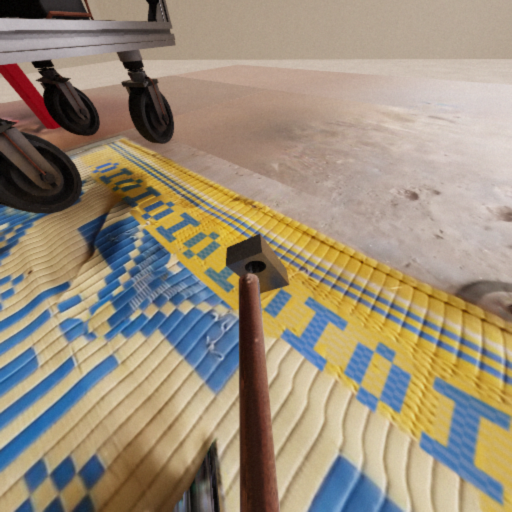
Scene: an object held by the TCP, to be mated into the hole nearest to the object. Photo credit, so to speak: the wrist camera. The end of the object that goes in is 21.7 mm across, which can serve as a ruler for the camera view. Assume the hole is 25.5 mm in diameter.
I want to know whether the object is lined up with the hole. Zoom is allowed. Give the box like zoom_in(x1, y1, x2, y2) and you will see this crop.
zoom_in(160, 210, 320, 370)
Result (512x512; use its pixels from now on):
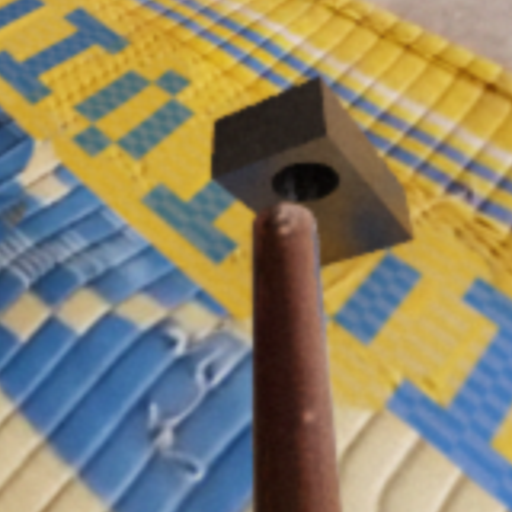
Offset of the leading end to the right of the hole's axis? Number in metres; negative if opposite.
-0.0086
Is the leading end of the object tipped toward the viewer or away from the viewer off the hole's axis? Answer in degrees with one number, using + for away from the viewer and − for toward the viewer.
+1.7
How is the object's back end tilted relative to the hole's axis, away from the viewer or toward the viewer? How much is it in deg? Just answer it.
toward, 1.7°
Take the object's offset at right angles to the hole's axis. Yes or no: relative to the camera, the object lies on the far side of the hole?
No
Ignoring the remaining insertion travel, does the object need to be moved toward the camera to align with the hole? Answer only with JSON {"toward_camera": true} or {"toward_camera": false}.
{"toward_camera": false}
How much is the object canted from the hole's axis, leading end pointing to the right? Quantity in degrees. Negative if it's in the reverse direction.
-0.5
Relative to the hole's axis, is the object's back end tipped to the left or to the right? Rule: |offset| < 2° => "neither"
neither
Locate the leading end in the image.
(283, 219)
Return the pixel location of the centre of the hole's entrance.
(305, 182)
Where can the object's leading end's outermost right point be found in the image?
(314, 217)
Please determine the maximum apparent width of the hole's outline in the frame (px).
68 px
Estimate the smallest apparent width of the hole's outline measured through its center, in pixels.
39 px
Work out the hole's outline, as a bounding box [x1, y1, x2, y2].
[271, 162, 339, 201]
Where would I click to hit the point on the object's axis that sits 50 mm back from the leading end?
(290, 369)
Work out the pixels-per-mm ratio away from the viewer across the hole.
1.5
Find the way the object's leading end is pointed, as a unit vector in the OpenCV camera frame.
[-0.07, -0.77, 0.64]
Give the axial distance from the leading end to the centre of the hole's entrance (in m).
0.0205 m
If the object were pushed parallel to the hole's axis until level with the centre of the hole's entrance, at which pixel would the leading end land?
(281, 170)
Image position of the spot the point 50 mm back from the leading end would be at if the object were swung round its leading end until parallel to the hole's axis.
(289, 371)
